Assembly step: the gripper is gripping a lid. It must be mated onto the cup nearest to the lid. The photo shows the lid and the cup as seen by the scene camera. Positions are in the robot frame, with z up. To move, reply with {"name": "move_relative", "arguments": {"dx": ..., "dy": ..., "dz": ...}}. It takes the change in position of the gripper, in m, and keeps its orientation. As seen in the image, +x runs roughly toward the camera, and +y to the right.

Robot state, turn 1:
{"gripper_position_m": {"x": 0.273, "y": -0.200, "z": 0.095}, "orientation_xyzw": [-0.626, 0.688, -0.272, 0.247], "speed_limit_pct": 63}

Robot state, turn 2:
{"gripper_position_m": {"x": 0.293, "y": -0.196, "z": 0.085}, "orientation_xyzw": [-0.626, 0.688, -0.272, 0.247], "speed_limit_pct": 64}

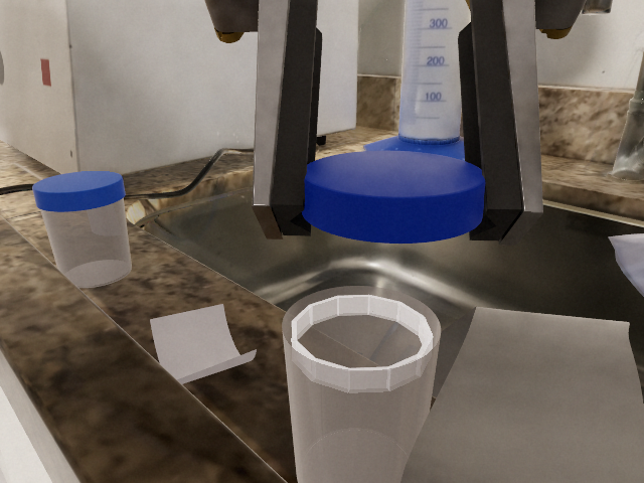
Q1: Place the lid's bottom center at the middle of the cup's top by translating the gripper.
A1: {"name": "move_relative", "arguments": {"dx": 0.002, "dy": -0.007, "dz": -0.034}}
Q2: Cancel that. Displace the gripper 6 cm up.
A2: {"name": "move_relative", "arguments": {"dx": 0.000, "dy": 0.000, "dz": 0.060}}
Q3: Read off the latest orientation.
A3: [-0.626, 0.688, -0.272, 0.247]
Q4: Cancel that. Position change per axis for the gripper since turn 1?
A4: {"x": 0.020, "y": 0.004, "z": -0.010}
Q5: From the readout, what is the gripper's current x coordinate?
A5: 0.293
